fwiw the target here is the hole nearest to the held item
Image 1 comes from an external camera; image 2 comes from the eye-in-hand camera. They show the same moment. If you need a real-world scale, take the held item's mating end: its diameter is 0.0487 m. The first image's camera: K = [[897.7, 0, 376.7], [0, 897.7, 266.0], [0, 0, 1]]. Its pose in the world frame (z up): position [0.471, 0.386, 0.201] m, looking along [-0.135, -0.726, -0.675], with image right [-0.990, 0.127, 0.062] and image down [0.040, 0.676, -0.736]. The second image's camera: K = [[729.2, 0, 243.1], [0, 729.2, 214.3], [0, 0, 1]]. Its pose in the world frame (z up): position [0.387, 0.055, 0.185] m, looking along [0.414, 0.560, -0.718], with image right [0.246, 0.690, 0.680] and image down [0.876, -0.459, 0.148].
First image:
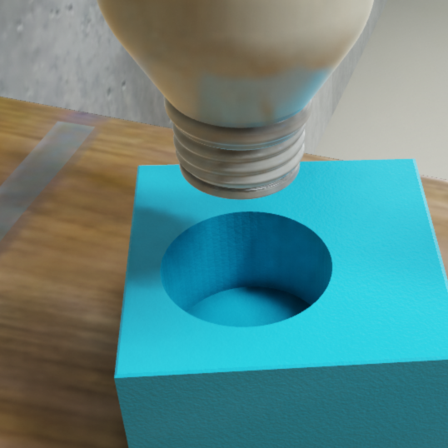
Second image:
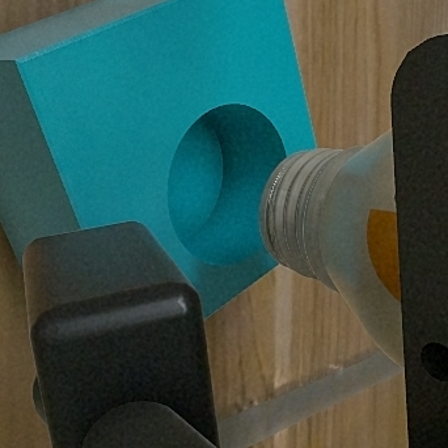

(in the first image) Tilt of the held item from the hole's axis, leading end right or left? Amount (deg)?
Left, 2°
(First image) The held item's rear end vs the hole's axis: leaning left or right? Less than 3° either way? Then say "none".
none
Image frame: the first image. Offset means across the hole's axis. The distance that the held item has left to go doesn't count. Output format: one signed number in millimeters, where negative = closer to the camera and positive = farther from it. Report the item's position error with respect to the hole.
4.7
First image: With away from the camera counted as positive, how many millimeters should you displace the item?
-4.7 mm
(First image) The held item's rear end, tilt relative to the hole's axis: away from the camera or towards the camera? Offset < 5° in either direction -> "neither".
neither
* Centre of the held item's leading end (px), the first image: (240, 165)
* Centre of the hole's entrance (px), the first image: (247, 265)
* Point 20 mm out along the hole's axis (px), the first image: (244, 213)
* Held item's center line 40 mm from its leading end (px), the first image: (237, 32)
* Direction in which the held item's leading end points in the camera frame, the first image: [-0.08, 0.76, 0.65]
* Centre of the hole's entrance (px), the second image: (232, 185)
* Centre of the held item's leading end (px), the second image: (301, 209)
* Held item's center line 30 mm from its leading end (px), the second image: (388, 226)
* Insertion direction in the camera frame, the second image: [-0.68, -0.15, 0.72]
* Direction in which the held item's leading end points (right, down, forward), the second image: [-0.65, -0.14, 0.74]
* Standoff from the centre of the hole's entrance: 3.35 cm
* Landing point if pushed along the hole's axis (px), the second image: (222, 194)
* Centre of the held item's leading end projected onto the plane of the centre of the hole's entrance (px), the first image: (244, 255)
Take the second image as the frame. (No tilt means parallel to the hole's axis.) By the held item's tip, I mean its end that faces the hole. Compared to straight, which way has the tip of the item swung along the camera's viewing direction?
Away from the camera
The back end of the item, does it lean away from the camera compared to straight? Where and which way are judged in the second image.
No
